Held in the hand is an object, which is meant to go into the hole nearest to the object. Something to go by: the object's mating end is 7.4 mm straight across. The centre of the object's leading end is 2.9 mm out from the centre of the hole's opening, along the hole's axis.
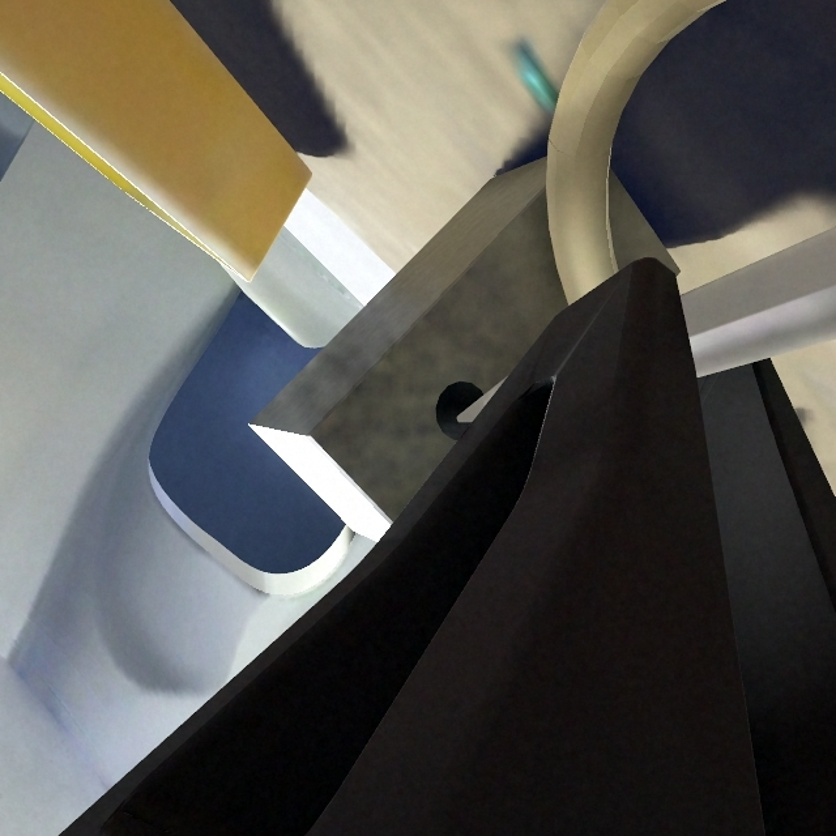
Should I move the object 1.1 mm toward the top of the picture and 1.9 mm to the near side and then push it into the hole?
No. That move goes the wrong way. Tilt the object's back end 12 deg toward the bottom of the picture, pivoting on its leading end. Shift the object 1.1 mm toward the top of the picture and 1.9 mm to the far side. Then guide it straight in.

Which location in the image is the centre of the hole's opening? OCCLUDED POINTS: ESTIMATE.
(462, 411)

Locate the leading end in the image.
(459, 418)

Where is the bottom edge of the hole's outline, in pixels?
(459, 441)

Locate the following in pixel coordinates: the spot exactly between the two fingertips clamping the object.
(656, 323)

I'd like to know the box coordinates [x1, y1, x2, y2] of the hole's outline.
[435, 381, 487, 440]

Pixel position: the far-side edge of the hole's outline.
(488, 413)

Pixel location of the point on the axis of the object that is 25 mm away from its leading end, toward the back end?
(560, 382)

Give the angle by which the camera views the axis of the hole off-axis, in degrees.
29 deg

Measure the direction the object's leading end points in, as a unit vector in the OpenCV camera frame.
[-0.42, 0.17, 0.89]

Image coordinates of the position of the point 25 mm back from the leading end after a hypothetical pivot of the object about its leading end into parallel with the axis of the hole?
(564, 429)

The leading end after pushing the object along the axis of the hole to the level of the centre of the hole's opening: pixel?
(450, 417)

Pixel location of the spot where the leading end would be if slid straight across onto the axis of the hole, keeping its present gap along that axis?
(472, 412)
